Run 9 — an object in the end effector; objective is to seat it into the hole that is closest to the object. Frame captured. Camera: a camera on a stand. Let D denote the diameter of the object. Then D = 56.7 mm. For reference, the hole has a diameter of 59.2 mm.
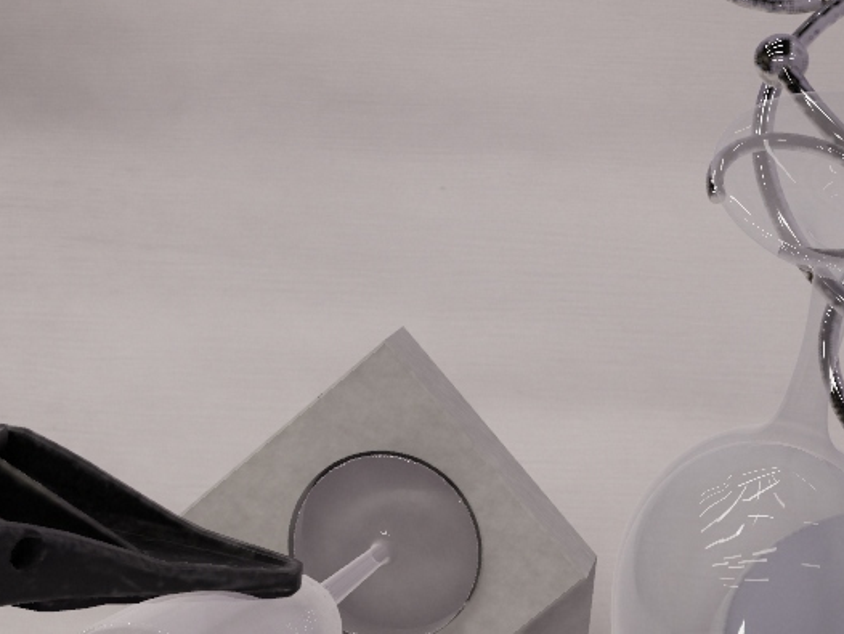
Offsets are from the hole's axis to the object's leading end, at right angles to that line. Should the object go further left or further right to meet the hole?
left

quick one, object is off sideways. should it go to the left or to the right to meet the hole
to the left

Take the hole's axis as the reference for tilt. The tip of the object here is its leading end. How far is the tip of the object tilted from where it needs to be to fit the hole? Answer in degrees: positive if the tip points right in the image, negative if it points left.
+4°

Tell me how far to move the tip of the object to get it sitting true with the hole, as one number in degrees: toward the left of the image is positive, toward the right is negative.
4°

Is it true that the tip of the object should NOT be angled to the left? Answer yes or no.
no
